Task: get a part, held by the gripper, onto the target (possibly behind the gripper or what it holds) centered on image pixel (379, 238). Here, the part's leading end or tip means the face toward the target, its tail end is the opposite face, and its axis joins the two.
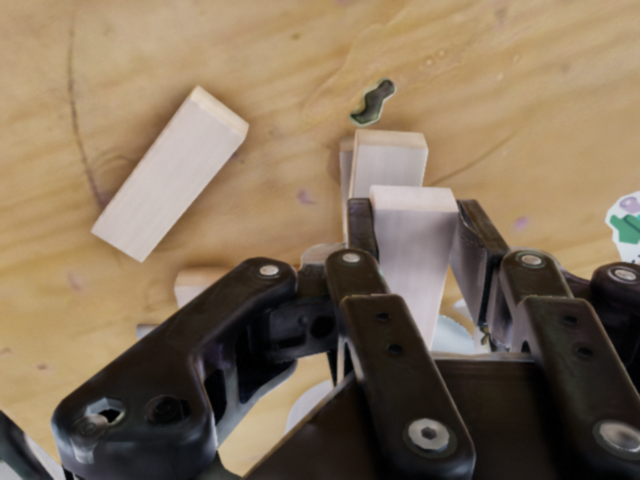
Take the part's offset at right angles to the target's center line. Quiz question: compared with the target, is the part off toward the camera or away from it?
Away from it

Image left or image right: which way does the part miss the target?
Image right
